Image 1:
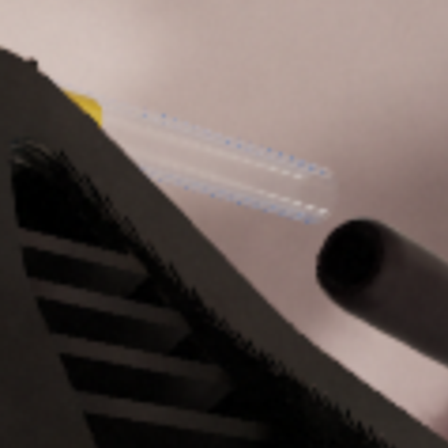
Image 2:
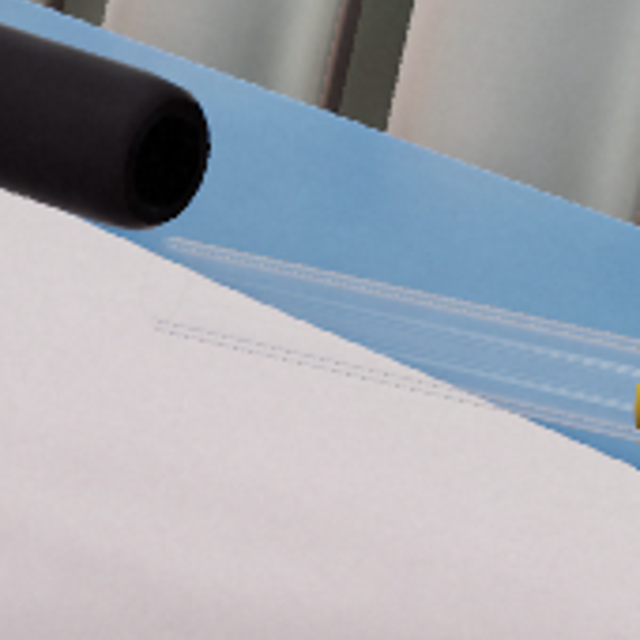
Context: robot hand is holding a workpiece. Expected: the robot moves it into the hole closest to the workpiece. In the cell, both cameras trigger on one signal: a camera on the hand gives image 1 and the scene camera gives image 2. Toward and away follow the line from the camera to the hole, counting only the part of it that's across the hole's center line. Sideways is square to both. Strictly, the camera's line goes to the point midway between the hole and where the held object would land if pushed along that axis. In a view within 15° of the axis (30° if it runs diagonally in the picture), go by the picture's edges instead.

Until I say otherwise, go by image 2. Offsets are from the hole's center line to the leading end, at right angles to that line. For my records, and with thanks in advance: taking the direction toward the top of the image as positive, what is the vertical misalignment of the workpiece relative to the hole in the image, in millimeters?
-7 mm
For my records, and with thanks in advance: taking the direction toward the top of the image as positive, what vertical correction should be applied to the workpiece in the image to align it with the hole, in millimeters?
+7 mm
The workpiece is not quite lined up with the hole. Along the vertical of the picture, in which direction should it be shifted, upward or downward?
Upward
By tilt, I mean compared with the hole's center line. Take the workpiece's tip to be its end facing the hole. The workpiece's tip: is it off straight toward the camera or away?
Toward, by 6°.
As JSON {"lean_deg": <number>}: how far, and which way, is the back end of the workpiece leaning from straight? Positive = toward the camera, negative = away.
{"lean_deg": -6}
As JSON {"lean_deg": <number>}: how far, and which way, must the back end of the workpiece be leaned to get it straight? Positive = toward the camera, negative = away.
{"lean_deg": 6}
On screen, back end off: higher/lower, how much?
Higher, 9°
